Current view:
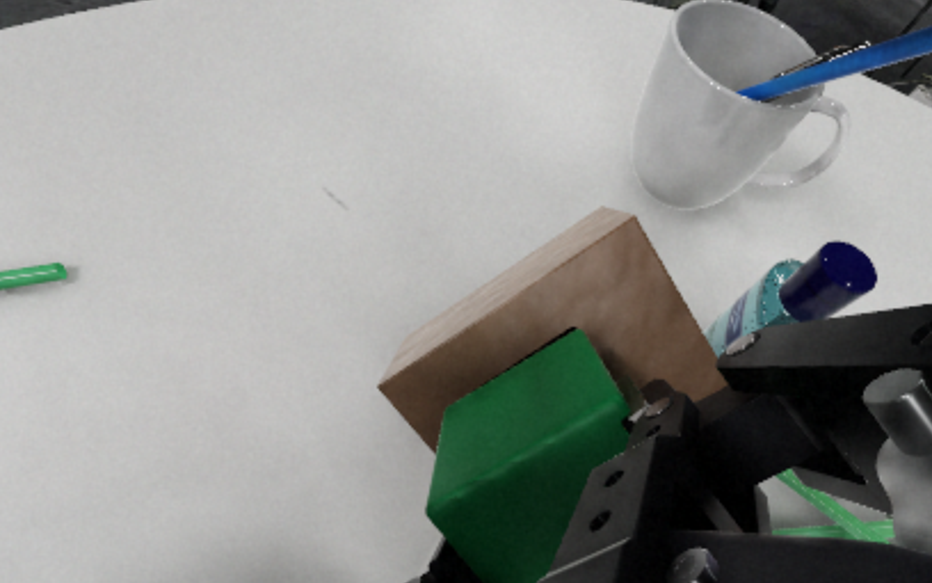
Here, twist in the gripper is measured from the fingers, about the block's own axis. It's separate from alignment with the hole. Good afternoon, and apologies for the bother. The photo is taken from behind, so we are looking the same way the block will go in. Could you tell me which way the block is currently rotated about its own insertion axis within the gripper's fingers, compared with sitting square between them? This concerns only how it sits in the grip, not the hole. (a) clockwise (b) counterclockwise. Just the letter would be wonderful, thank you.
a
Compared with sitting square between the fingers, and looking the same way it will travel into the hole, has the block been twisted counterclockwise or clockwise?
clockwise
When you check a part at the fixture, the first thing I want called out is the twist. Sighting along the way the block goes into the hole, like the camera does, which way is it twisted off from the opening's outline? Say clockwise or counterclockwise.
clockwise
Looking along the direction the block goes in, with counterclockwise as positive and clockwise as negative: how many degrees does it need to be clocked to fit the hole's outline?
3°
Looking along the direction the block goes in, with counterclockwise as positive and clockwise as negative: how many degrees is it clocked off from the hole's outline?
-3°
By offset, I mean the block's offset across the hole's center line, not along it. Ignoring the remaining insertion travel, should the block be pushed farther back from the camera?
Yes.
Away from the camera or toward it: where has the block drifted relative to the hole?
Toward it
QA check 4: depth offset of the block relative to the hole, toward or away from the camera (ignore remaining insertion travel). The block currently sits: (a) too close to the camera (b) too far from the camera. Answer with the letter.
a
